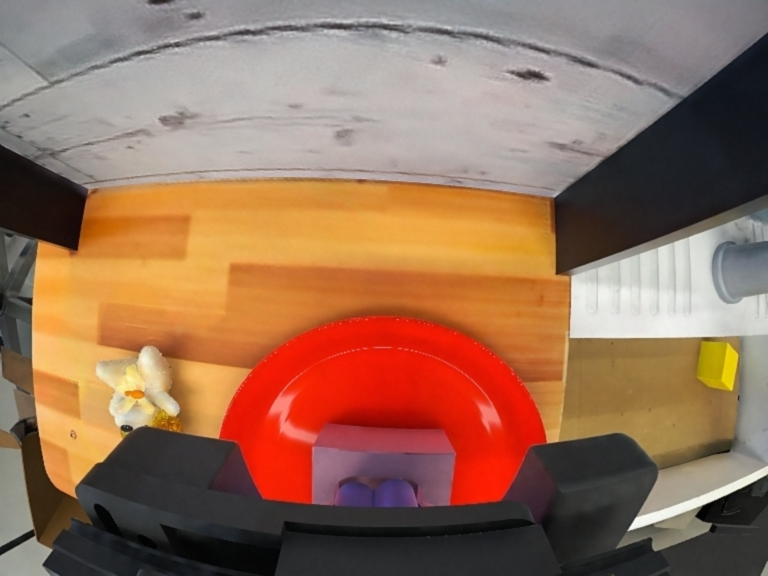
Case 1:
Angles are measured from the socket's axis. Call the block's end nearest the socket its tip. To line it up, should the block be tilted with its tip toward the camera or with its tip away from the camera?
Tilt it 6° with its tip toward the camera.
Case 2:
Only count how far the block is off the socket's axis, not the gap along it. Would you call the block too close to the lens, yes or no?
Yes
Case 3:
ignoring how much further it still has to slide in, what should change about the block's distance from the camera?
make it farther
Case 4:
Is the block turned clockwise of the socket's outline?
No.
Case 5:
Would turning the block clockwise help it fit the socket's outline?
Yes.
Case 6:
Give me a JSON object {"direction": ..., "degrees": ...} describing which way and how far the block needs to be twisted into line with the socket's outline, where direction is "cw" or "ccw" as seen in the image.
{"direction": "cw", "degrees": 8}
